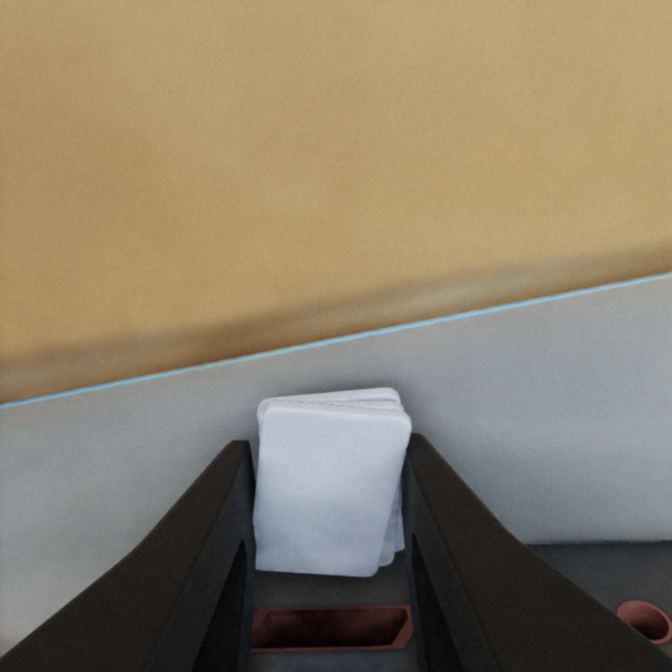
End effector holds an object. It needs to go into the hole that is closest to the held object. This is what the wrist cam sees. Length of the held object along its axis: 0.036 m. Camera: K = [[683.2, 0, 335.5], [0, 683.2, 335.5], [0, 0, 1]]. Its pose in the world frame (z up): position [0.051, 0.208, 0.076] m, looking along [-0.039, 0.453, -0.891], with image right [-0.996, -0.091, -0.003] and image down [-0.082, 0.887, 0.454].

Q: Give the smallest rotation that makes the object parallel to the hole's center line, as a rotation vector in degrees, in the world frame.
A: [5, 0, 0]
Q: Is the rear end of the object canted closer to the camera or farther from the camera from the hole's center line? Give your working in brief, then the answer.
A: Leading end at (330, 565)
30 mm back along its center line: (332, 425)
If it were straight, that would be at (331, 415)
The difference has a component of 9.2 px closer to the camera
At about 3.86 px/mm, that's 9.2 / 3.86 = 2.4 mm
Its rear end leans asin(2.4 / 30) = 5° that way, so its leading end points farther from the camera
Answer: closer
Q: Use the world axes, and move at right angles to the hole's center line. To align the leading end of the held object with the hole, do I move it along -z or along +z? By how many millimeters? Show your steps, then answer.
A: Move right ≈ -0.3 mm, along [-1.00, -0.08, -0.01]
Move farther from the camera ≈ -5.9 mm, along [0.01, 0.00, -1.00]
z: -0.3 × -0.01 + -5.9 × -1.0 = 5.9 mm
Answer: +z, 5.9 mm
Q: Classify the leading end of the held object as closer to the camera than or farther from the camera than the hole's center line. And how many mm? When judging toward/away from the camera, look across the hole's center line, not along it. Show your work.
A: Leading end at (330, 565), hole at (328, 627)
Gap along the axis ≈ 7.9 mm
Pushed straight in, it lands at (330, 599)
Its miss has a component of 28.3 px farther from the camera
Scale that way ≈ 4.83 px/mm
Offset = 28.3 / 4.83 = 5.9 mm
Answer: farther, 5.9 mm
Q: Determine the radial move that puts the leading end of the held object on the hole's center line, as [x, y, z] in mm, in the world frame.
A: [0.2, 0.0, 5.9]
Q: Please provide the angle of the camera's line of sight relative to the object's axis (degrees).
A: 40°
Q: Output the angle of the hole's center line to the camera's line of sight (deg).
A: 40°
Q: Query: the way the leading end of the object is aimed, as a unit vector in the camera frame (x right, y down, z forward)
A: [-0.01, 0.85, 0.52]
